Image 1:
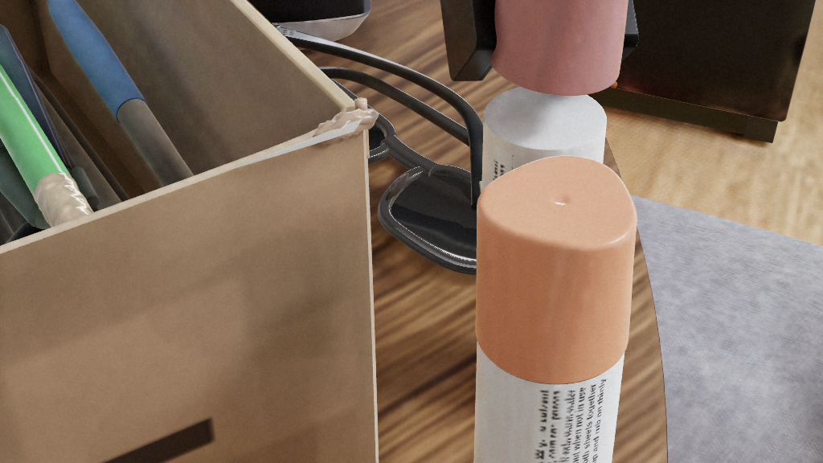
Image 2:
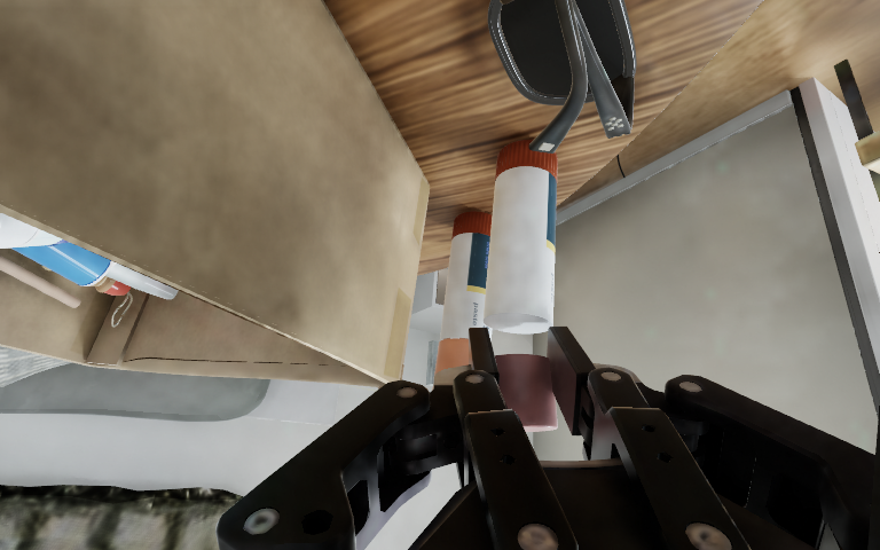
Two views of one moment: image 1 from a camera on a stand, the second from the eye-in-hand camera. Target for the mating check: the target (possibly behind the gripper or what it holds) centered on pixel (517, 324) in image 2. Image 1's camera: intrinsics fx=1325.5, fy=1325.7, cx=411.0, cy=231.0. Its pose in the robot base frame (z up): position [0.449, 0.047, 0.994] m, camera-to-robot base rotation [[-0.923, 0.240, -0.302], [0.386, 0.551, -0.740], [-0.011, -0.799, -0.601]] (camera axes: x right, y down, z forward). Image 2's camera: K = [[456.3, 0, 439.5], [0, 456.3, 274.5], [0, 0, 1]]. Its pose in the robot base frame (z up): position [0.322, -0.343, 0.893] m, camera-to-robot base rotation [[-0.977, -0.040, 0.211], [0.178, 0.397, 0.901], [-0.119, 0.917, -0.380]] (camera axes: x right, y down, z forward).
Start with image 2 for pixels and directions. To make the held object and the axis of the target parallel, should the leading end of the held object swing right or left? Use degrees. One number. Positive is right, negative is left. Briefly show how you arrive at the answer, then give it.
Leading end at (515, 362)
10 mm back along its center line: (516, 388)
If it were straight, that would be at (513, 388)
The difference has a component of 2.8 px right
At about 2.72 px/mm, that's 2.8 / 2.72 = 1.0 mm
Its rear end leans asin(1.0 / 10) = 6° that way, so its leading end points left
Answer: 6

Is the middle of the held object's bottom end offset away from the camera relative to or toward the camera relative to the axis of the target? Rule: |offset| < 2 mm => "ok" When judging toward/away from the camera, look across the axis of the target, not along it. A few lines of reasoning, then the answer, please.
Image 2: leading end at (515, 362), target at (517, 324)
Image 1: leading end at (553, 64), target at (544, 115)
Let g be the gap along the axis, d the offset away from image 2's camera, and s the offset to the right in image 2
s ≈ 0.0 mm
In image 2 it looks 14.4 mm out along the axis: 0.96 g + 0.3 d = 14.4
In image 1 it looks 10.9 mm out along the axis: 0.85 g - 0.47 d + 0.24 s = 10.9
Solving: g = 14.2 mm, d = 2.5 mm
Answer: Away
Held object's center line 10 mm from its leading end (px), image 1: (560, 21)
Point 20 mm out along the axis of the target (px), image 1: (549, 34)
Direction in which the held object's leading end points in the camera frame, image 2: [0.02, -0.92, 0.39]
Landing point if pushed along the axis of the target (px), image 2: (517, 326)
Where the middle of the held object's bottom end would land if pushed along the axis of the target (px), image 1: (550, 121)
